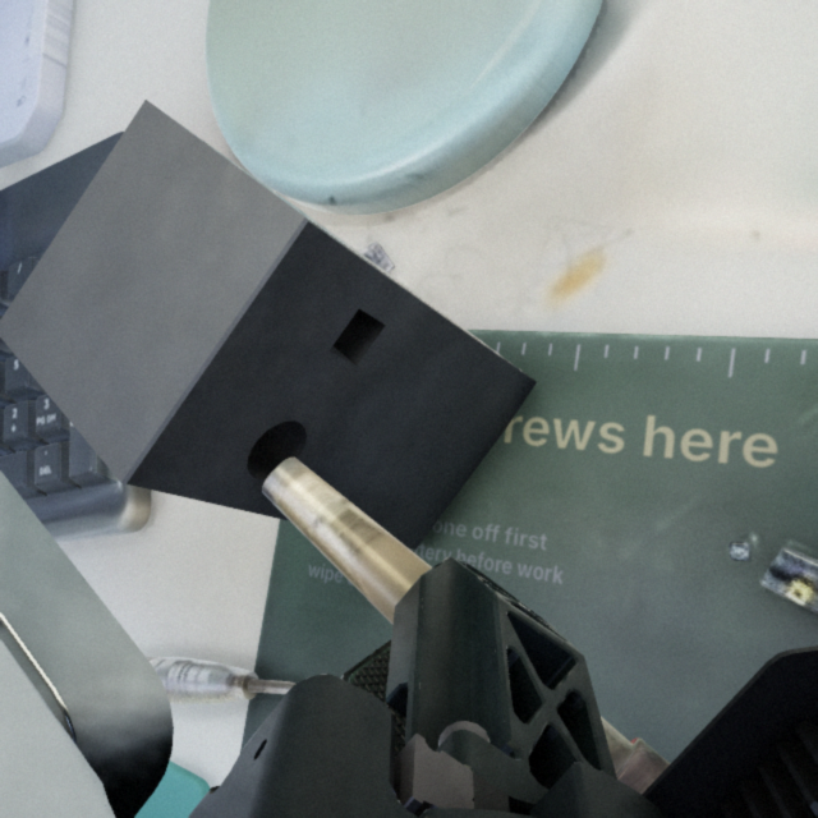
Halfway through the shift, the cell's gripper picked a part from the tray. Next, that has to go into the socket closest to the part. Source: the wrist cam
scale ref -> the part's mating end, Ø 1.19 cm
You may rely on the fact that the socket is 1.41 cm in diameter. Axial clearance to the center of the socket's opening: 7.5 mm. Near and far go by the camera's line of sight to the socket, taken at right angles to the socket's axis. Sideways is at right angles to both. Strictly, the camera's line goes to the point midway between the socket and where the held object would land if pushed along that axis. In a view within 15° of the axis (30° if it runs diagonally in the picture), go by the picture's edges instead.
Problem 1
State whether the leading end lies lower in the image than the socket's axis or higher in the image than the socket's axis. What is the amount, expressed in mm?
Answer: Lower, 3.2 mm
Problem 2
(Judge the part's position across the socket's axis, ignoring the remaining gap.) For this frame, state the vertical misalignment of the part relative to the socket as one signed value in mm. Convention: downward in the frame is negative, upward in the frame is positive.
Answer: -3.2 mm
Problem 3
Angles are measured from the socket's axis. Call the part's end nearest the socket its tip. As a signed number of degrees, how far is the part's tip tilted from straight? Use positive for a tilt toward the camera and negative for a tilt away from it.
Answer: +18°
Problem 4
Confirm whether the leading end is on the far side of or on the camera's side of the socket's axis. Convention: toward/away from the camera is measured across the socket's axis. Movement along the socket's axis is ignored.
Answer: Camera's side
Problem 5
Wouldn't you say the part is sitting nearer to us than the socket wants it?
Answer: Yes
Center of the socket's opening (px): (277, 450)
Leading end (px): (277, 474)
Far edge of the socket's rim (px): (291, 465)
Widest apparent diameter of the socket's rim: 72 px
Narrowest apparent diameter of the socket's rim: 42 px
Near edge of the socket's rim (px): (262, 435)
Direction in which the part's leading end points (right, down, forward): [-0.74, -0.63, 0.23]
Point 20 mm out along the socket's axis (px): (339, 511)
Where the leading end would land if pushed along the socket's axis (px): (255, 451)
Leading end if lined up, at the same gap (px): (299, 472)
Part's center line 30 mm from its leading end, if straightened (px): (378, 576)
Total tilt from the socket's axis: 19°
